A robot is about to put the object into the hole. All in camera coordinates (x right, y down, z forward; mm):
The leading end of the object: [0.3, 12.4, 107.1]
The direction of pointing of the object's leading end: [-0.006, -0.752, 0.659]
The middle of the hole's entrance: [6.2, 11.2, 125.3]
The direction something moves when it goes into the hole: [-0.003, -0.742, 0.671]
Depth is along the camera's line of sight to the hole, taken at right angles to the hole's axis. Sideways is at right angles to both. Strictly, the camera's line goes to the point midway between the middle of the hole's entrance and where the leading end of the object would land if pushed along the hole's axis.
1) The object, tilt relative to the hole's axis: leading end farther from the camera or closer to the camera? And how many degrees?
Closer, 1°

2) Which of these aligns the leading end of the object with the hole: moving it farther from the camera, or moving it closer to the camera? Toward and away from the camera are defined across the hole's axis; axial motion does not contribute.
Farther

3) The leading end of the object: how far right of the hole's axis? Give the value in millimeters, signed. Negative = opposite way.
-5.5
